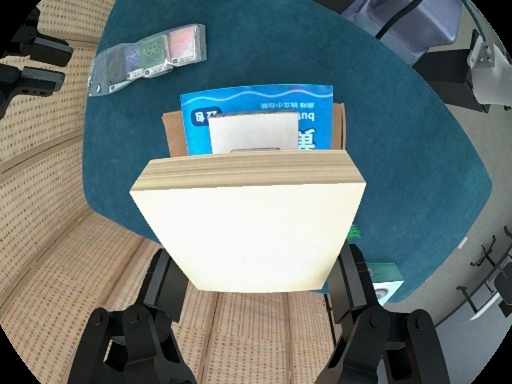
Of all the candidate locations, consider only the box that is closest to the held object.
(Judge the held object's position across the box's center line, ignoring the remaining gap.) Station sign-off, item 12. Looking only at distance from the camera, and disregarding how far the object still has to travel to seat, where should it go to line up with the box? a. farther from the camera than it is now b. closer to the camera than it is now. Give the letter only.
a
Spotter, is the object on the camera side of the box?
Yes
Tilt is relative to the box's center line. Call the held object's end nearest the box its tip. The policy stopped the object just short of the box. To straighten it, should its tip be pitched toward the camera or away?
Its tip should be pitched away from the camera.
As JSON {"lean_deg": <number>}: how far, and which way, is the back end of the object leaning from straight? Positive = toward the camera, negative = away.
{"lean_deg": -13}
